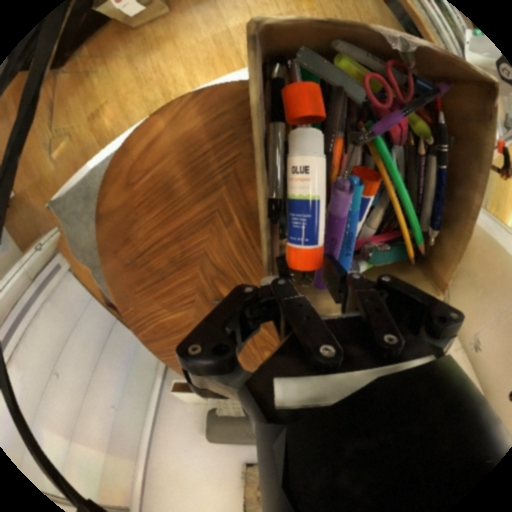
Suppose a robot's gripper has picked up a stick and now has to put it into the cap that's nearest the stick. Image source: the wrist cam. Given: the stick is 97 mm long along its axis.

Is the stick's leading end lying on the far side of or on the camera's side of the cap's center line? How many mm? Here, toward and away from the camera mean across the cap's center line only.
Can't tell exactly from this view: probably between 5.0 mm to the camera's side and 7.0 mm to the far side. A closer look or another angle would help.
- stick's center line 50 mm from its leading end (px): [307, 201]
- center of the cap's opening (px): [306, 120]
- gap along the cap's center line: 7.9 mm
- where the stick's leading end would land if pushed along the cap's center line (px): [303, 120]
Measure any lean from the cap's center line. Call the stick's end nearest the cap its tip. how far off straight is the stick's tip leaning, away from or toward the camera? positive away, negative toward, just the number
+5°
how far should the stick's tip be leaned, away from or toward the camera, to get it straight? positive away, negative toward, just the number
-5°
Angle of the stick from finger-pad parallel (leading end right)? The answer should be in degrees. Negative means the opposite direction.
1
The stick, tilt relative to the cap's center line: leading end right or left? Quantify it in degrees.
right, 6°
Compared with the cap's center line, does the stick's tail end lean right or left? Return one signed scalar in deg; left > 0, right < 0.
6
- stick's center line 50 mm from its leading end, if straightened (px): [315, 200]
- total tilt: 8°
